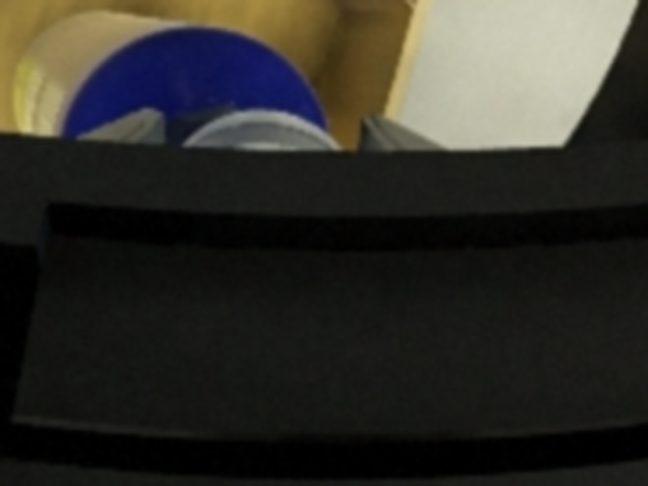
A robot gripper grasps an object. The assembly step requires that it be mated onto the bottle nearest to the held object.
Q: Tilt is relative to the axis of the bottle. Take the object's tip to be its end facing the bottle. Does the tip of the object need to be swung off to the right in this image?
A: No.
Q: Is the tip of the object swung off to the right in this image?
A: Yes.
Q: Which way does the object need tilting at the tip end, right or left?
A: Left
